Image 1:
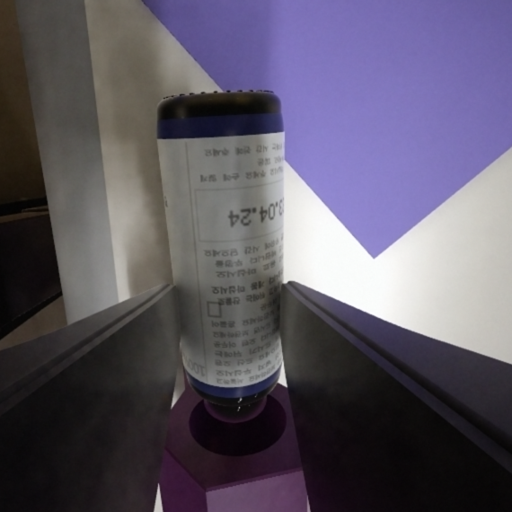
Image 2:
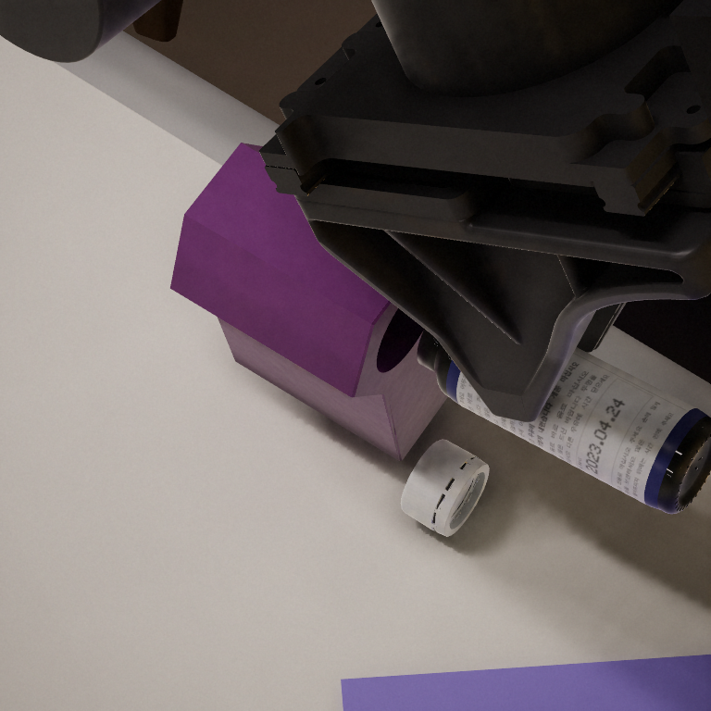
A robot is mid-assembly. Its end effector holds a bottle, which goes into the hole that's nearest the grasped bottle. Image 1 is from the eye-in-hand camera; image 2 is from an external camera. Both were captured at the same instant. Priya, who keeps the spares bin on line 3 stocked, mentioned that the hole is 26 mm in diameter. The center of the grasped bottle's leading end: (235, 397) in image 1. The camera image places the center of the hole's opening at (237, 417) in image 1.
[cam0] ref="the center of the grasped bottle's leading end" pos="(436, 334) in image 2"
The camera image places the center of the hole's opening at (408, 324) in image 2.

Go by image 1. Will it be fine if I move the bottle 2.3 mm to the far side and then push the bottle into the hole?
Not yet. Tilt the bottle's rear end 6 degrees to the far side, pivoting on its leading end. Then make that move, and push it straight in.
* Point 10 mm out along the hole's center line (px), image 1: (235, 384)
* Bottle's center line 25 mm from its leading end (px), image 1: (230, 312)
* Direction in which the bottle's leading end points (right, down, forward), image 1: [0.05, 0.93, 0.36]
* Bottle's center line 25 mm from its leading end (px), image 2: (526, 380)
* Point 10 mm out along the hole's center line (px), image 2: (443, 345)
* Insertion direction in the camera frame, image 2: [-0.82, -0.49, 0.31]
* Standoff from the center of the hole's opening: 7.8 mm
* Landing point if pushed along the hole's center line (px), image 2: (409, 318)
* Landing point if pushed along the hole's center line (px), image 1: (236, 423)
